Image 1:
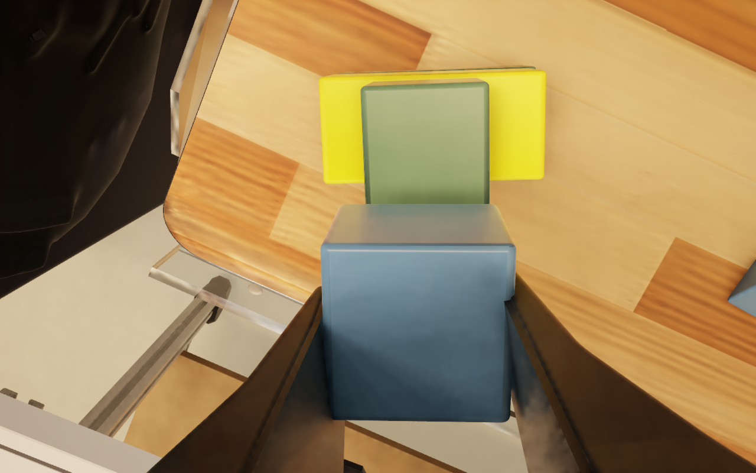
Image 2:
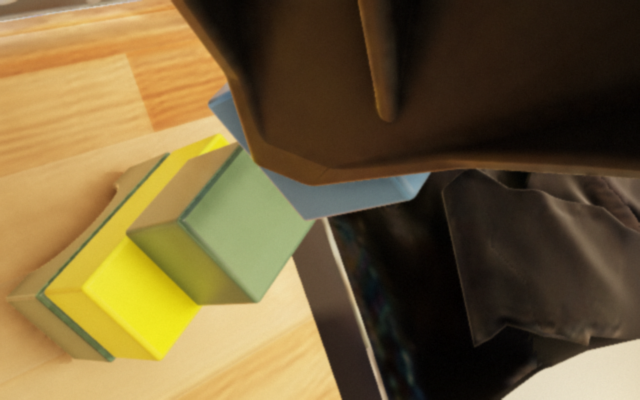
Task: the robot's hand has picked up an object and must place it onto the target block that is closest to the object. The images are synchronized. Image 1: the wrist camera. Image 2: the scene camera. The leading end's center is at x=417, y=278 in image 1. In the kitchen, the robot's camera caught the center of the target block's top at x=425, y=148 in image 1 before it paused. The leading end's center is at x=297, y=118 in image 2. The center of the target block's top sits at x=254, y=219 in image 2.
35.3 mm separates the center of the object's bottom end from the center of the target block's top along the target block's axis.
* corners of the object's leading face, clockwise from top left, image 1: x=339, y=202, x=497, y=202, x=493, y=350, x=342, y=348
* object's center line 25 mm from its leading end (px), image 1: x=417, y=327
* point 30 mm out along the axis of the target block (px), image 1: x=425, y=168
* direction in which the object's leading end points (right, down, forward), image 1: [0.05, -0.26, 0.96]
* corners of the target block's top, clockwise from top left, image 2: x=248, y=135, x=319, y=218, x=260, y=305, x=176, y=220
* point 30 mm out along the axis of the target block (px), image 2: x=335, y=201
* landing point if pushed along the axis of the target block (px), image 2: x=203, y=153
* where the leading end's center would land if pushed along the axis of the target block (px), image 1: x=419, y=233
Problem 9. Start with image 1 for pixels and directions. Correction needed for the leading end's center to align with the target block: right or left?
right
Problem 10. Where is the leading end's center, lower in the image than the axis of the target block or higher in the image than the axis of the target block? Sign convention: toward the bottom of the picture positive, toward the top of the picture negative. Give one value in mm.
20.1
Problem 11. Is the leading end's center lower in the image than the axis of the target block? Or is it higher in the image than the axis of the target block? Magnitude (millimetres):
lower, 20.1 mm
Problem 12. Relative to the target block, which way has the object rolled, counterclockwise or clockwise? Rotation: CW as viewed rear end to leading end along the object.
clockwise
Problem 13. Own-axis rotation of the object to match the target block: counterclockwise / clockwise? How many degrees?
counterclockwise, 2 deg
